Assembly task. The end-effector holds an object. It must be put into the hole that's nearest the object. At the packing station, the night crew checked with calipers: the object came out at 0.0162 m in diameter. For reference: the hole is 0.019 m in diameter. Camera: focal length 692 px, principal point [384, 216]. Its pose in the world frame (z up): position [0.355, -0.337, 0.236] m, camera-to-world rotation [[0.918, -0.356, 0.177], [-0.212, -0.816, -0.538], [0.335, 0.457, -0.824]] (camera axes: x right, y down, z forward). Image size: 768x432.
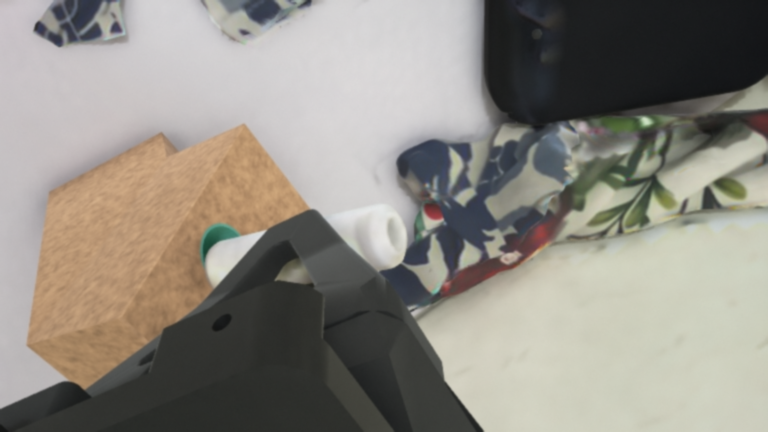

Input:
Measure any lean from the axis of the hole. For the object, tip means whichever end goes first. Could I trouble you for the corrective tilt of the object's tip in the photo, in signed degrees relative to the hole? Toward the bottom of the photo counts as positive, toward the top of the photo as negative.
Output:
+4.0°
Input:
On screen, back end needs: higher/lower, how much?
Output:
Higher, 4.0°
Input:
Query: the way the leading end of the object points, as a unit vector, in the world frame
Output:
[-0.77, -0.24, -0.60]
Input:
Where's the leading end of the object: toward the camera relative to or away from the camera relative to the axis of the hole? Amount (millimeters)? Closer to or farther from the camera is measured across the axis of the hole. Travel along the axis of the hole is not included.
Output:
7.7 mm toward
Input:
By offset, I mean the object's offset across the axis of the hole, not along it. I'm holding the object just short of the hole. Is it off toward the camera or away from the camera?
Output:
It's off toward the camera.
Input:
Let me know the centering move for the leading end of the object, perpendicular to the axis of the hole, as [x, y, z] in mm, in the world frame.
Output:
[5.0, -0.9, -6.6]
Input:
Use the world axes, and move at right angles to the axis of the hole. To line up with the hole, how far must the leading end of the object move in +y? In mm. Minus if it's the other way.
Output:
-0.9
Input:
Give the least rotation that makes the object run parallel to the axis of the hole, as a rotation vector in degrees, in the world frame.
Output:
[-2, 2, 2]
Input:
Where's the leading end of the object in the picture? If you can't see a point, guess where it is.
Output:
[220, 270]
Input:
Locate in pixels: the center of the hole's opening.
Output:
[226, 257]
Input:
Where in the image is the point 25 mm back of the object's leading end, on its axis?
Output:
[289, 255]
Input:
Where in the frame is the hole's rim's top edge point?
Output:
[217, 226]
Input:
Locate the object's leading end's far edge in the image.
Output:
[236, 265]
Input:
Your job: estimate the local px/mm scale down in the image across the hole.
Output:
3.4
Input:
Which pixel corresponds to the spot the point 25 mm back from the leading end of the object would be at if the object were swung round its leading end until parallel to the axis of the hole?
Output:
[288, 249]
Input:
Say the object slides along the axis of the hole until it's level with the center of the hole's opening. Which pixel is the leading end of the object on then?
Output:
[212, 272]
